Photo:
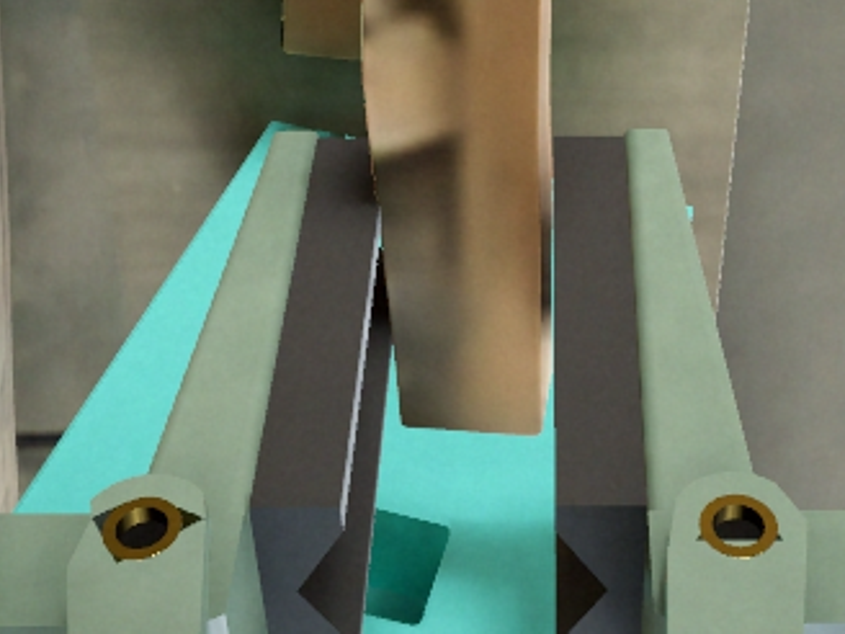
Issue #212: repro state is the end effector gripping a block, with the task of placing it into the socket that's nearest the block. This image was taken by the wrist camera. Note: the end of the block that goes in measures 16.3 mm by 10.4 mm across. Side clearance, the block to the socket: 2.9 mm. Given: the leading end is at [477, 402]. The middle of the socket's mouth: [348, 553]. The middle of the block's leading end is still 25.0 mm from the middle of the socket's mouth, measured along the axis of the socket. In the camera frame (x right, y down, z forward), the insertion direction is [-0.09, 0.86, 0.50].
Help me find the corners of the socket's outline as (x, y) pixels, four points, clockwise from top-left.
[283, 485], [454, 525], [418, 628], [236, 583]

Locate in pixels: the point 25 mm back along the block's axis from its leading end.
[470, 232]

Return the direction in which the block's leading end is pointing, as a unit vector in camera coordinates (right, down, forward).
[0.01, 0.84, 0.54]

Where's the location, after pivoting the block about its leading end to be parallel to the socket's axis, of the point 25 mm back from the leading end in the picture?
[495, 225]

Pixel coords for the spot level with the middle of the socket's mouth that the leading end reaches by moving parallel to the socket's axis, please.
[461, 558]

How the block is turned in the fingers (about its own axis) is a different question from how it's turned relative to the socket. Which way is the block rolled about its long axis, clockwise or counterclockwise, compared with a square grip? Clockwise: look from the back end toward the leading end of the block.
Clockwise

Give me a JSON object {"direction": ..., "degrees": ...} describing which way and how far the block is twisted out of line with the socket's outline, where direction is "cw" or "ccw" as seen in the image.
{"direction": "ccw", "degrees": 4}

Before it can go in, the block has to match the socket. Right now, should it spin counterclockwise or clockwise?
clockwise

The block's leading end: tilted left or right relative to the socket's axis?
Right

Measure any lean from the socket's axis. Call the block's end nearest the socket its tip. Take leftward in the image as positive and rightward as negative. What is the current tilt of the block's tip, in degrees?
-6°

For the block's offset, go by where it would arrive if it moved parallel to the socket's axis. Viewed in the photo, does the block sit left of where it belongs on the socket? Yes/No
No

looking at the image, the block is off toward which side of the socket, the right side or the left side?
the right side

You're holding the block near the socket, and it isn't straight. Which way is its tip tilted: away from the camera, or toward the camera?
away

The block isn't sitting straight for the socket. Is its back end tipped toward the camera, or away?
Toward

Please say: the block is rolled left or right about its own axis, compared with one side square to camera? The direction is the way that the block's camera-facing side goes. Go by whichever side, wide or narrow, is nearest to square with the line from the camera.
Left
